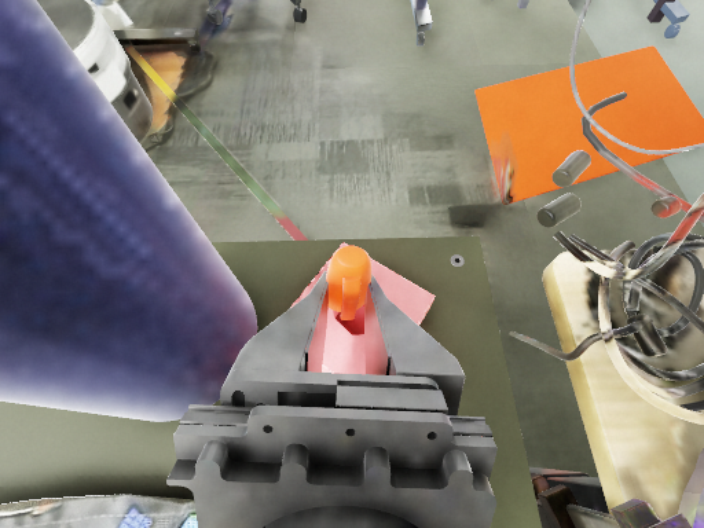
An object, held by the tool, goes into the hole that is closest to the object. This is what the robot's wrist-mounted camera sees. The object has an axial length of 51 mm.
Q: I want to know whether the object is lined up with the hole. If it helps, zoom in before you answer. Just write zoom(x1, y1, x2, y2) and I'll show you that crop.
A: zoom(250, 230, 390, 370)
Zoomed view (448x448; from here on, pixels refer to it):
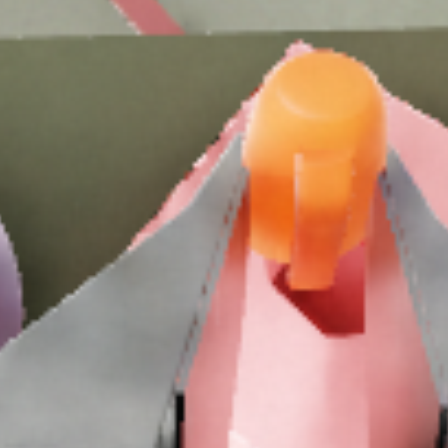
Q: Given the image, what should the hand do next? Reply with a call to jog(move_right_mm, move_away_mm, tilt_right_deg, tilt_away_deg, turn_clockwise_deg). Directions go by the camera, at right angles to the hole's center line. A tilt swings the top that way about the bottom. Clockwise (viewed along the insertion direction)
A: jog(5.3, -5.1, -5, 2, 0)
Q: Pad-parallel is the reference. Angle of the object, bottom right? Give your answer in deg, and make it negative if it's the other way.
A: -1
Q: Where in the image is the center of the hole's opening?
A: [338, 264]
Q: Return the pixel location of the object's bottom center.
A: [305, 224]
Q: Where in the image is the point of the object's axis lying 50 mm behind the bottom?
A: [325, 91]
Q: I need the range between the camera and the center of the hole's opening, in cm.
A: 19.5 cm
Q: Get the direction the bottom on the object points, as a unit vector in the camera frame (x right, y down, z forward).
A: [-0.07, 0.43, 0.90]
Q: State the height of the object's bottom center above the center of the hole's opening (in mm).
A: 6.8 mm
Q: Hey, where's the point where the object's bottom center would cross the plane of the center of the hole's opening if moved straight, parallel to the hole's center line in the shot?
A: [306, 238]
